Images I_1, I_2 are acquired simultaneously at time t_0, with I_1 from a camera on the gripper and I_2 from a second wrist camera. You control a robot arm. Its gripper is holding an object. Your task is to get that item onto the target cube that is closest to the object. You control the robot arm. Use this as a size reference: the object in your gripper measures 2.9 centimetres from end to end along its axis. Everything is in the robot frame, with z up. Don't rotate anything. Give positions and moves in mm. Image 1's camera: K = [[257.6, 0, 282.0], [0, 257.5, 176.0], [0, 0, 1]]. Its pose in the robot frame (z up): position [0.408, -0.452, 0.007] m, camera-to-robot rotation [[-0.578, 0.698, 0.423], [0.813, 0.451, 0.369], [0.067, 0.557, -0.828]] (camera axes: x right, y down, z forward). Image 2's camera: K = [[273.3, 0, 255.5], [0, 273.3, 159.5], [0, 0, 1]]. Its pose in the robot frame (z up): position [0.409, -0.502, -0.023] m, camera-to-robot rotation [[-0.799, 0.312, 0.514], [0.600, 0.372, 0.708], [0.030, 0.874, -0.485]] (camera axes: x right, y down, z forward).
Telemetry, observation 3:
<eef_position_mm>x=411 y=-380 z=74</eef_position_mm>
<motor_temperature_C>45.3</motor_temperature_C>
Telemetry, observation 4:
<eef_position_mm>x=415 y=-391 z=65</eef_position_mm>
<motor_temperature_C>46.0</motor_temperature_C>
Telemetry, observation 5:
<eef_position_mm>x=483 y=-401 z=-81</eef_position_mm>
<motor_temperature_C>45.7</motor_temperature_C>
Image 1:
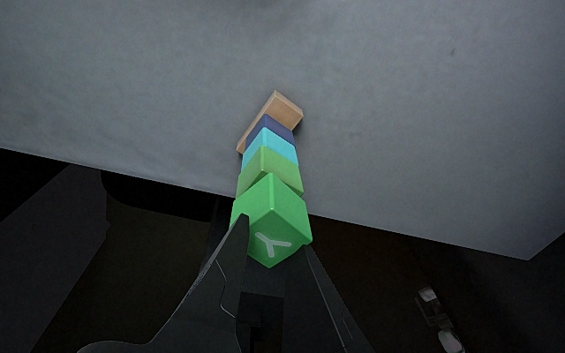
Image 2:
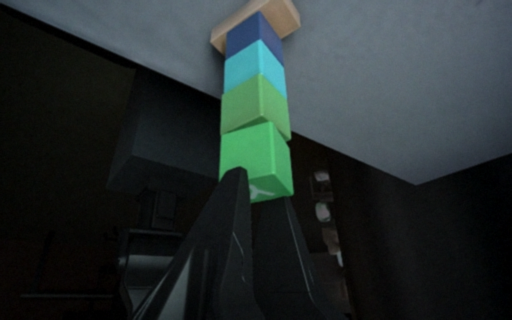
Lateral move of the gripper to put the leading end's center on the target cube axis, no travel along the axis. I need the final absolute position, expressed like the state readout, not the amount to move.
x=483 y=-401 z=-81
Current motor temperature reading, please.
45.7 C
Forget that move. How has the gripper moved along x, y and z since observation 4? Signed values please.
x=68 y=-10 z=-146
